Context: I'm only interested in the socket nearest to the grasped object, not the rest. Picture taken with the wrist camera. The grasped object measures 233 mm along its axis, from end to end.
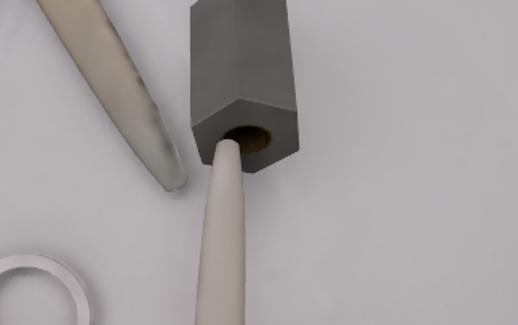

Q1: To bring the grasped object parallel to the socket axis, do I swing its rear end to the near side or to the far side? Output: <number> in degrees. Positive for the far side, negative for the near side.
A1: -4.2
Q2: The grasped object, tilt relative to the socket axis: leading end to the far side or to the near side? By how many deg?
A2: 4.2 degrees to the near side
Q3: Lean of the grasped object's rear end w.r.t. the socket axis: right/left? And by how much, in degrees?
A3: 4.0 degrees left
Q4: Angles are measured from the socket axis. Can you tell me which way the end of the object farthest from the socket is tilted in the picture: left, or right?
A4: Left
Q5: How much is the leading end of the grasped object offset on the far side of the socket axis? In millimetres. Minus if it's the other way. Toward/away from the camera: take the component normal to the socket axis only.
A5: -0.7
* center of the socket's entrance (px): (246, 139)
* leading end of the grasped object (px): (227, 142)
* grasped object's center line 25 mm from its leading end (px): (225, 210)
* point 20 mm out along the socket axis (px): (249, 190)
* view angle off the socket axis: 50.7 degrees
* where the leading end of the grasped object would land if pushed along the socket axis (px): (227, 139)
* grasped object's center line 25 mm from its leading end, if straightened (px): (230, 206)
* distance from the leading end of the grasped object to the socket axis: 6.3 mm
